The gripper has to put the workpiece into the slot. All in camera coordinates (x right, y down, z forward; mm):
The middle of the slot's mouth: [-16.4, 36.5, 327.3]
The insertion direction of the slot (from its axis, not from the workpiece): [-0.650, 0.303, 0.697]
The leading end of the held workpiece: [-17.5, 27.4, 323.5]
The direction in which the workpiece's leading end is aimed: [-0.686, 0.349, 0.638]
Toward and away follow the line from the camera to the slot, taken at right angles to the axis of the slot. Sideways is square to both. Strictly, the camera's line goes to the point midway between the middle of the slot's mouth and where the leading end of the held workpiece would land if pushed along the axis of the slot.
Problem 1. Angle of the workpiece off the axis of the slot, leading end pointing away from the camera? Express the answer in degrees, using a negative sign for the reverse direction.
-4
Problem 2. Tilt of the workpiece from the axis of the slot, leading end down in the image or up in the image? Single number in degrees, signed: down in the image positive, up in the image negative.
2
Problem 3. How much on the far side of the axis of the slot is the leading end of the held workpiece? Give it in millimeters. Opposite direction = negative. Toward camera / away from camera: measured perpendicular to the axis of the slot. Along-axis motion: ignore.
-2
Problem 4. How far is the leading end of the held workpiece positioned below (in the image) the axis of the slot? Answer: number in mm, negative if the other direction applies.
-9
